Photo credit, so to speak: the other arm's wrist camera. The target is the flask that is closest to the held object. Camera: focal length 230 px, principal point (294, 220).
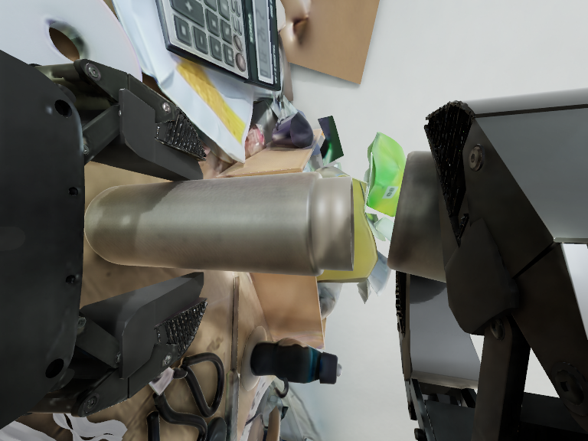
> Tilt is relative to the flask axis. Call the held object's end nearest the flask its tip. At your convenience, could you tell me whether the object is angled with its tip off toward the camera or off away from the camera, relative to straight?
Away

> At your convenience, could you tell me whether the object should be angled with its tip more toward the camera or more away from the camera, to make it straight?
Toward

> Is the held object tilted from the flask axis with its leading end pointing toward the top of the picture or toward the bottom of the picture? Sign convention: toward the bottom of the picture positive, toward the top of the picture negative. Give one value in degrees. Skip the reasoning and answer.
-11

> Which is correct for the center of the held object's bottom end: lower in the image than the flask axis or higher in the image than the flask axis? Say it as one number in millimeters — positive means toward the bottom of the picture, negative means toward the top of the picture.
-7.1

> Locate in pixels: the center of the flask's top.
(352, 224)

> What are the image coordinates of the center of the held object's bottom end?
(397, 210)

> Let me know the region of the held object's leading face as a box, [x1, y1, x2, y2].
[386, 151, 408, 266]

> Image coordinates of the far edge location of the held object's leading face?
(397, 213)

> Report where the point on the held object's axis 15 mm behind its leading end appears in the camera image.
(429, 215)

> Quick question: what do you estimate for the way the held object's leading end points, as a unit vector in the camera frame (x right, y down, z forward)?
[-0.90, -0.17, 0.41]

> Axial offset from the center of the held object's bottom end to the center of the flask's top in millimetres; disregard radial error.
23.3 mm

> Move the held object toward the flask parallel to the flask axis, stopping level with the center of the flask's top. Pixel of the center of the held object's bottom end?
(352, 211)

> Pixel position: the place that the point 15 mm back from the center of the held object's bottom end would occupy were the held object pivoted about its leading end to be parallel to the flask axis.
(428, 209)
